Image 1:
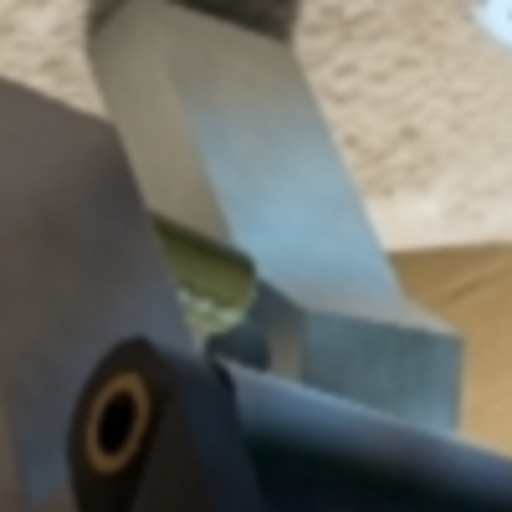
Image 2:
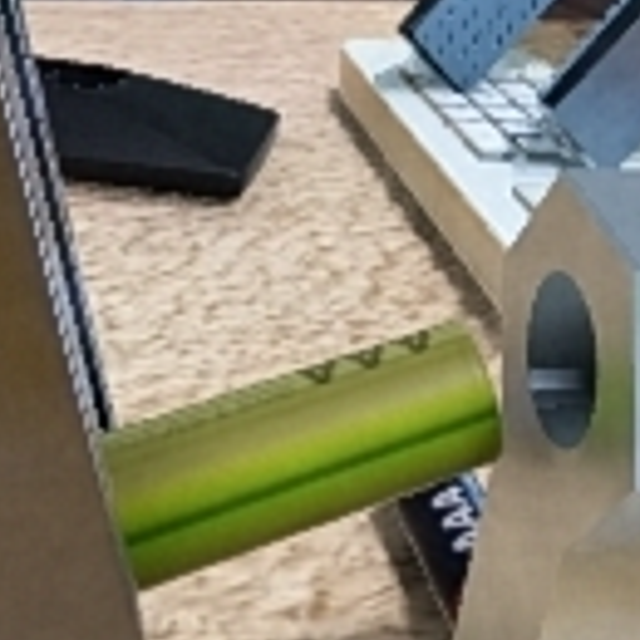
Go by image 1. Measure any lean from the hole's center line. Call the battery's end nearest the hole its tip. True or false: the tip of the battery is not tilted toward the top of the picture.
True
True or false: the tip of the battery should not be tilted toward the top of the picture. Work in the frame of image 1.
False
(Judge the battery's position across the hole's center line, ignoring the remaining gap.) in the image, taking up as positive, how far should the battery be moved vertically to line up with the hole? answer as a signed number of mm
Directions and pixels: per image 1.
-8.4 mm
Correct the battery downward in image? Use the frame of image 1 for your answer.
Yes
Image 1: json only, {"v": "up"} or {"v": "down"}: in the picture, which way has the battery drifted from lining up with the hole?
{"v": "up"}
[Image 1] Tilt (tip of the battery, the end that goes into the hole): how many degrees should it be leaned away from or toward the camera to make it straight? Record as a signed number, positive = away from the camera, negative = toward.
13°
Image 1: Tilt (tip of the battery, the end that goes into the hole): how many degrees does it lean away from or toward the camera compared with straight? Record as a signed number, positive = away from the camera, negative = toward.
-13°
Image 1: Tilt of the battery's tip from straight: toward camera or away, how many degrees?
Toward, 13°
